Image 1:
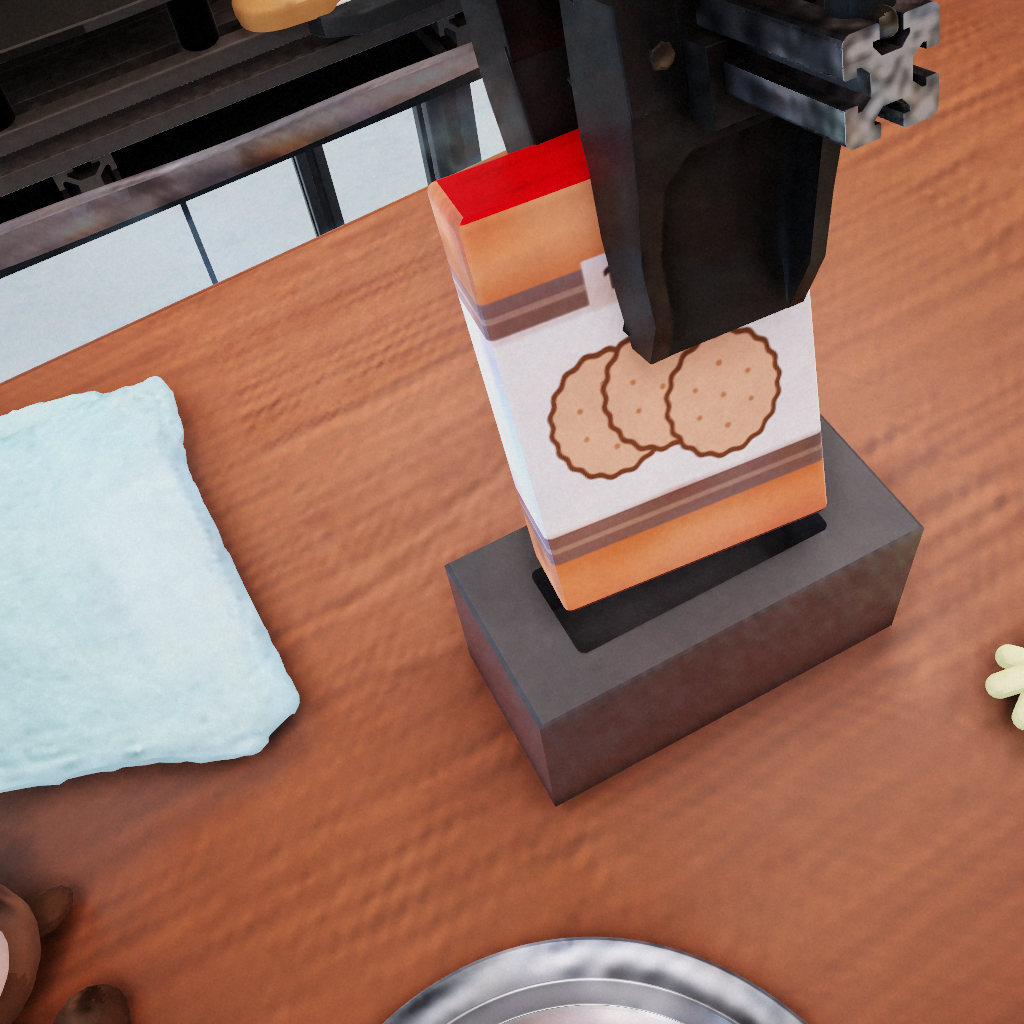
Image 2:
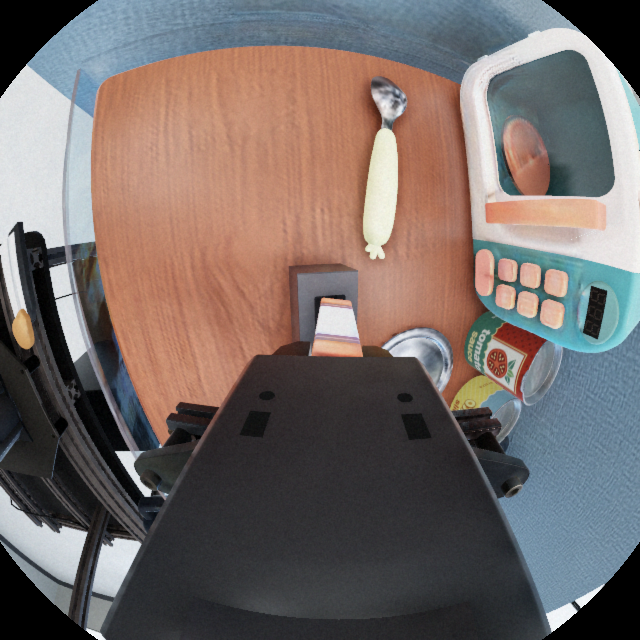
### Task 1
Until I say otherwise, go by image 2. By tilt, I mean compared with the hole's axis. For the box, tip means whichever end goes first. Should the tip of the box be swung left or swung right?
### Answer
It should be swung left.

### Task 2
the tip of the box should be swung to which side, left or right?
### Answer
left

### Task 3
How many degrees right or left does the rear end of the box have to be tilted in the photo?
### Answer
17° right.

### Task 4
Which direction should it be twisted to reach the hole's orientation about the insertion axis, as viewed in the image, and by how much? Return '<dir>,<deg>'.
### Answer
counterclockwise,7

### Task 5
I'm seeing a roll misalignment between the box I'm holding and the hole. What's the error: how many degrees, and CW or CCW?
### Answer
7° CW

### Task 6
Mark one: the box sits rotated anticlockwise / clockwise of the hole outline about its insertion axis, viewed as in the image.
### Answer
clockwise

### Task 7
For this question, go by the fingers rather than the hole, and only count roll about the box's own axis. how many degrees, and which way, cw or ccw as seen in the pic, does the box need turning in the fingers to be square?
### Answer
6° ccw

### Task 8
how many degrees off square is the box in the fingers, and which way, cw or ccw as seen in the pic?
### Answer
6° cw
